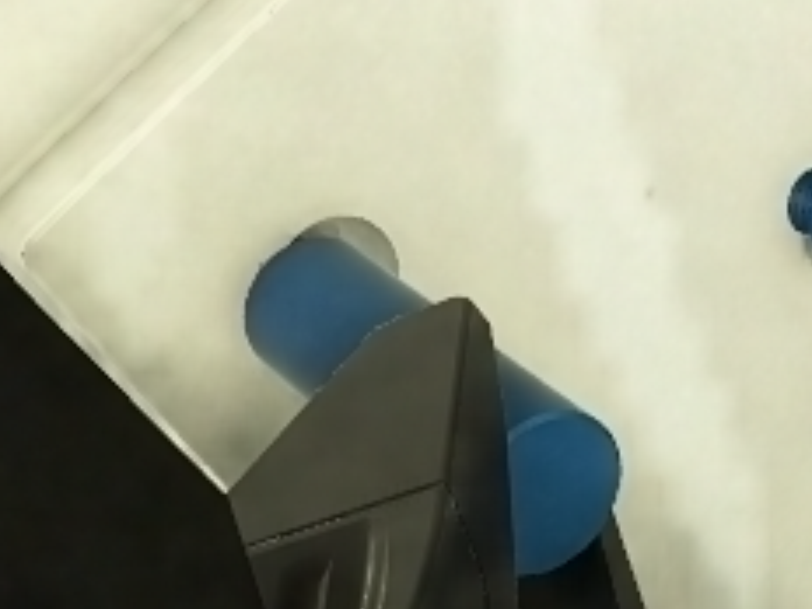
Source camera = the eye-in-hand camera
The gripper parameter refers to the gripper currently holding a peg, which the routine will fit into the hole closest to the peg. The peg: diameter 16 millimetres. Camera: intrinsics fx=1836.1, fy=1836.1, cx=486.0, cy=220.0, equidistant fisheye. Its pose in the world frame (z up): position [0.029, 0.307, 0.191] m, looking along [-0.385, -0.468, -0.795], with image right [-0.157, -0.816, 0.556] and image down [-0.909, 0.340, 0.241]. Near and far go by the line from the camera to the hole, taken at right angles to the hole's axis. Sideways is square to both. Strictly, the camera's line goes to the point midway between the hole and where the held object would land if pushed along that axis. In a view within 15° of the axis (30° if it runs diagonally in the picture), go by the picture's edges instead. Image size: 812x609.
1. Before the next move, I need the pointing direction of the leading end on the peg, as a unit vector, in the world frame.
[0.04, -0.08, -1.00]
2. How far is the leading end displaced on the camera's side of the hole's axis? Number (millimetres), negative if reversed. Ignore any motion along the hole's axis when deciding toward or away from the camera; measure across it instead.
5.1
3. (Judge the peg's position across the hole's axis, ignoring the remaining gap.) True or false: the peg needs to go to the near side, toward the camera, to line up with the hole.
False
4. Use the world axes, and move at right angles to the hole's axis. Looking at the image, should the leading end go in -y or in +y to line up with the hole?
-y
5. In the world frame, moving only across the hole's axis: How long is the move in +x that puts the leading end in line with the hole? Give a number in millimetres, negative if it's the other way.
-1.7
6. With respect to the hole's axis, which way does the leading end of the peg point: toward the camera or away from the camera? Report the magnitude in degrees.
Away, 1°
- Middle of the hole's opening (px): [336, 290]
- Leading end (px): [309, 305]
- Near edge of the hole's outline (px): [280, 258]
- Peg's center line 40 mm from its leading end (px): [495, 455]
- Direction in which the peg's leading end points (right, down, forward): [-0.50, -0.30, 0.81]
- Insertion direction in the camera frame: [-0.56, -0.24, 0.80]
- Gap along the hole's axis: 4.5 mm
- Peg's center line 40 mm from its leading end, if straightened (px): [520, 427]
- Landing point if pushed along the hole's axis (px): [290, 293]
